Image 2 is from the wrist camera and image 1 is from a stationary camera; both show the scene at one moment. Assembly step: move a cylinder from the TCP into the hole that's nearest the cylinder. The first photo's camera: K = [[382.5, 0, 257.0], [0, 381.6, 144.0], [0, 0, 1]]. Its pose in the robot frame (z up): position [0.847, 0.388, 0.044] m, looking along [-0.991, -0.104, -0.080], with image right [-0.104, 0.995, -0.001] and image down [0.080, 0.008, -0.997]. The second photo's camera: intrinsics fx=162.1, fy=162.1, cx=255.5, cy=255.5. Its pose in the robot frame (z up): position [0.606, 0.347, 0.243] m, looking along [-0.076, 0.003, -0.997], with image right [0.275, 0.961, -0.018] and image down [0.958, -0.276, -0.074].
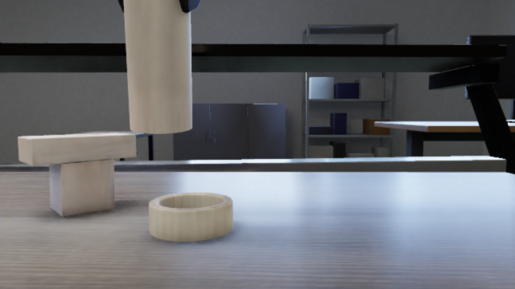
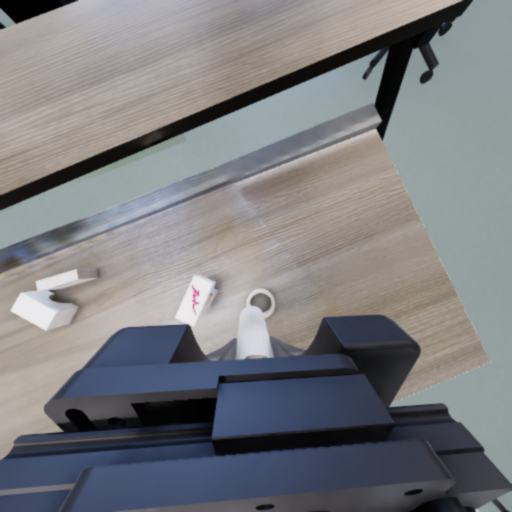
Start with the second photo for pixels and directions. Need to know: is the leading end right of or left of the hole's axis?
left
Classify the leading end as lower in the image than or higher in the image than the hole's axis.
lower
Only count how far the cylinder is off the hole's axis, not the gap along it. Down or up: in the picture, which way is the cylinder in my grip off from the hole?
down
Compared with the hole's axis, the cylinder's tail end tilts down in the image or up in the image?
down
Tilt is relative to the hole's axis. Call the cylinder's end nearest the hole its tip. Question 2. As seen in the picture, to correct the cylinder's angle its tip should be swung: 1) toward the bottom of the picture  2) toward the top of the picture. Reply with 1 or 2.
1
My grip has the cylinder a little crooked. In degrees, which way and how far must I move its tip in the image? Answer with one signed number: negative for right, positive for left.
-4°
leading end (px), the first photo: (161, 128)
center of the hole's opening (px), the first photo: (191, 200)
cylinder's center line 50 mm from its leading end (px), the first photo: (157, 23)
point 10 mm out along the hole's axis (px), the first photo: (191, 180)
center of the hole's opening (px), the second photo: (260, 304)
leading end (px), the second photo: (251, 317)
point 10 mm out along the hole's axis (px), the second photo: (260, 305)
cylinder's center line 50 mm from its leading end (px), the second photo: (253, 340)
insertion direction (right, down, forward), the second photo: [0.02, 0.07, 1.00]
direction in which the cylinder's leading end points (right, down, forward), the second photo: [-0.05, -0.05, 1.00]
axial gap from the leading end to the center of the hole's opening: 37.2 mm
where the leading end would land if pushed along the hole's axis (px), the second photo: (252, 309)
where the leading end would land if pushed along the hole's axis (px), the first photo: (163, 201)
